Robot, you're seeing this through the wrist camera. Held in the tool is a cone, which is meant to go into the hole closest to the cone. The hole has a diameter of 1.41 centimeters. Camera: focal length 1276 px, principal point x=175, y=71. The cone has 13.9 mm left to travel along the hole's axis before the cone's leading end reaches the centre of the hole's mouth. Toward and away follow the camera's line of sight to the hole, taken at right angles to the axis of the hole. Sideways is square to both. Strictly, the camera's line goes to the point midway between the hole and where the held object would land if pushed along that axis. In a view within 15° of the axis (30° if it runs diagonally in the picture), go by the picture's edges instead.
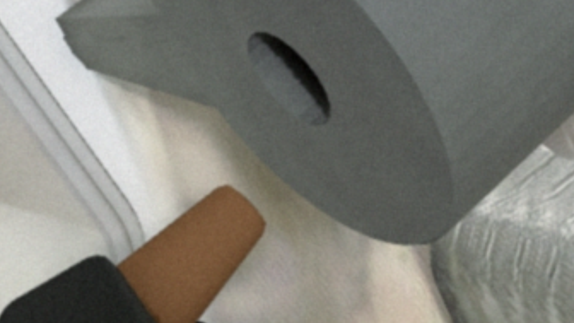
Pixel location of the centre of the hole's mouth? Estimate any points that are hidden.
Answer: x=288, y=79

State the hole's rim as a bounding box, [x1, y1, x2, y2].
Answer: [248, 31, 330, 126]

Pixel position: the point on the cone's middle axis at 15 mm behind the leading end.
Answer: x=159, y=292

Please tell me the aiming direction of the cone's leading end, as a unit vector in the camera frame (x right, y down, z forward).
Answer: [0.71, -0.69, 0.16]

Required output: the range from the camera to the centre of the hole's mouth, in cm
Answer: 15.7 cm

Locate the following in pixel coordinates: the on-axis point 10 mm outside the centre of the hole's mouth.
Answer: x=229, y=128

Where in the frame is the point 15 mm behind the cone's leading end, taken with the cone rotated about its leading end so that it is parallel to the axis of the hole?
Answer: x=155, y=283

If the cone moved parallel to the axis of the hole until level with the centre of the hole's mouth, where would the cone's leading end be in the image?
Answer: x=328, y=133

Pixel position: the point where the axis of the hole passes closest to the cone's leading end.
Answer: x=206, y=147

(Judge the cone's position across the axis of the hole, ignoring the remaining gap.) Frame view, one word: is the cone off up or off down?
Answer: down

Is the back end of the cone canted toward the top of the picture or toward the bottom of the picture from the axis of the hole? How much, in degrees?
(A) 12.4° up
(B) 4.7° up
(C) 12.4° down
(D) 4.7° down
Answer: D

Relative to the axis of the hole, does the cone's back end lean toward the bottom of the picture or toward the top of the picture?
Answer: down

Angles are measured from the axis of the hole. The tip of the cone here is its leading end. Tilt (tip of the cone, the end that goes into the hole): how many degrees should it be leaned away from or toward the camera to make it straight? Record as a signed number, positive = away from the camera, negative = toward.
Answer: 11.6°

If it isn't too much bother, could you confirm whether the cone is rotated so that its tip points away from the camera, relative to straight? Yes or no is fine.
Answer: No

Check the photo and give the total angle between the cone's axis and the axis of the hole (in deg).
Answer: 12.5°
